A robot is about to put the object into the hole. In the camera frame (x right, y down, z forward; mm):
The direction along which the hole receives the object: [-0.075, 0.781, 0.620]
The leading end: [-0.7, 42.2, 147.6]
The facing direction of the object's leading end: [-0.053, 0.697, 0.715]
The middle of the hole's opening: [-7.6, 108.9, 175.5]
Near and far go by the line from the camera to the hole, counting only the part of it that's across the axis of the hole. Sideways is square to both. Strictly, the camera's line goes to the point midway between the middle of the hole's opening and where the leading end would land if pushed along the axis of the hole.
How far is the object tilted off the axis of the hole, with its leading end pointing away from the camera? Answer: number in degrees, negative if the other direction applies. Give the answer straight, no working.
+7.3

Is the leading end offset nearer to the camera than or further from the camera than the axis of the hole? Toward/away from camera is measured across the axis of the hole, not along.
Further

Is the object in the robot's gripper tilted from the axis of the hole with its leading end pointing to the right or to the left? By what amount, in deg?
0.5° right
